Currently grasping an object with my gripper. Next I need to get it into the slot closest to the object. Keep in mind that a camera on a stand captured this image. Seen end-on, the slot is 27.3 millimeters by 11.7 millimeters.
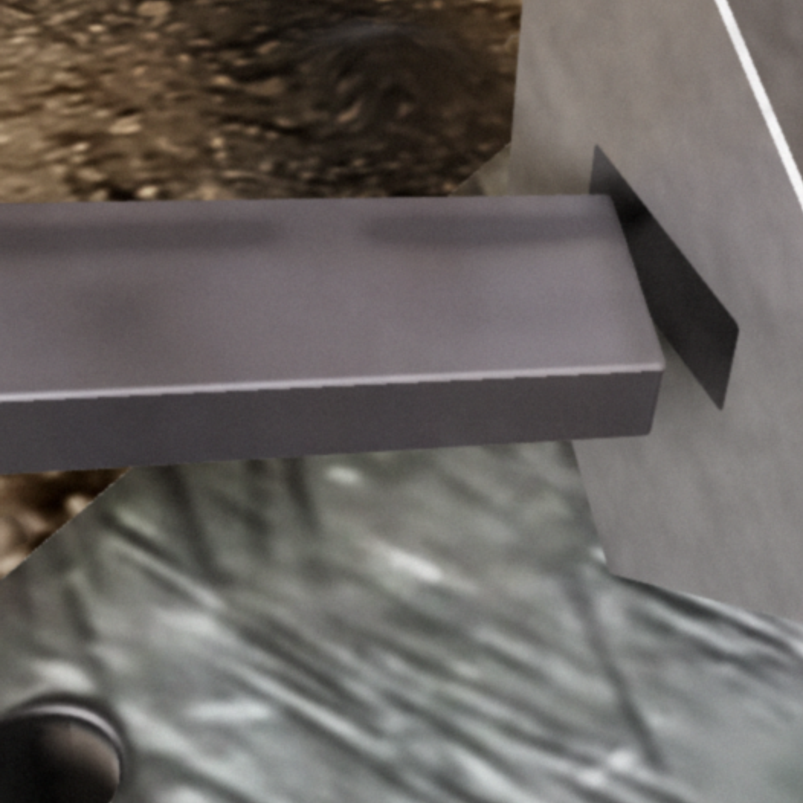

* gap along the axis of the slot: 4.2 mm
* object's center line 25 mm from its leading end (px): (359, 320)
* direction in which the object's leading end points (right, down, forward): [0.94, -0.02, 0.33]
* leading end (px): (631, 310)
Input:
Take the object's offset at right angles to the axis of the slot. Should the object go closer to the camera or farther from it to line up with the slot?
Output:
Farther
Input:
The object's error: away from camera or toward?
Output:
Toward the camera.
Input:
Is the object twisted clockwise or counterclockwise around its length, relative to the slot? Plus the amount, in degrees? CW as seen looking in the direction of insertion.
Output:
3.5° counterclockwise
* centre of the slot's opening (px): (657, 274)
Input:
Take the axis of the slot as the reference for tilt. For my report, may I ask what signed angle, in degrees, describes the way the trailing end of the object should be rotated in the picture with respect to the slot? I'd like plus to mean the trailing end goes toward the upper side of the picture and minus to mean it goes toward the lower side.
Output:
-15.5°
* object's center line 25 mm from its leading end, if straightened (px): (380, 392)
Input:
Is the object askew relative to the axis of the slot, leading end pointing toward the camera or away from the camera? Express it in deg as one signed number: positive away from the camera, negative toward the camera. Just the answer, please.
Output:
-8.7
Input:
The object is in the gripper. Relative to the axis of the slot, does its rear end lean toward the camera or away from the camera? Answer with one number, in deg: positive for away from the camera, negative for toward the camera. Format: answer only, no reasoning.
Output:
8.7
